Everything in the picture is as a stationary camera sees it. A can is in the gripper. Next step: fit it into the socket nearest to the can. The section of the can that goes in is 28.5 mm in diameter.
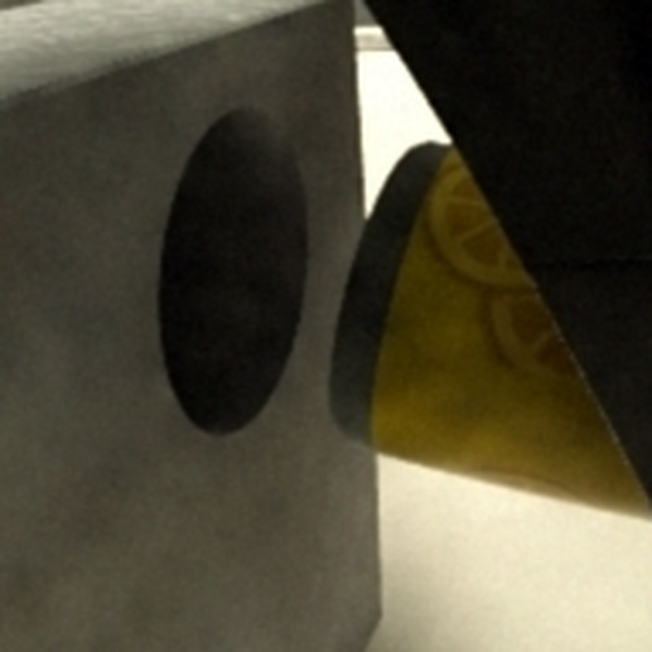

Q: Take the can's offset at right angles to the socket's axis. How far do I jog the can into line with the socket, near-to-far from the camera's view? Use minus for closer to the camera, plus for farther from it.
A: -6.1 mm

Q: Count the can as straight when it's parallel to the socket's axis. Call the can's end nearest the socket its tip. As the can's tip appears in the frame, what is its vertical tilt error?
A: Tip tilted up

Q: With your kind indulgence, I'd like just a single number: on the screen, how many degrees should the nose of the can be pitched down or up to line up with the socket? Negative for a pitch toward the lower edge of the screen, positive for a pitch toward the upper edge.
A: -9°

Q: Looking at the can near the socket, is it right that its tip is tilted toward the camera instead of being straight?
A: Yes

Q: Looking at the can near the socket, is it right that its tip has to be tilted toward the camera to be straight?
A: No
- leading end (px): x=385, y=290
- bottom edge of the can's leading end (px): x=344, y=439
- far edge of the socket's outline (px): x=306, y=279
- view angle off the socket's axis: 64°
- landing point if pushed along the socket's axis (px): x=272, y=280
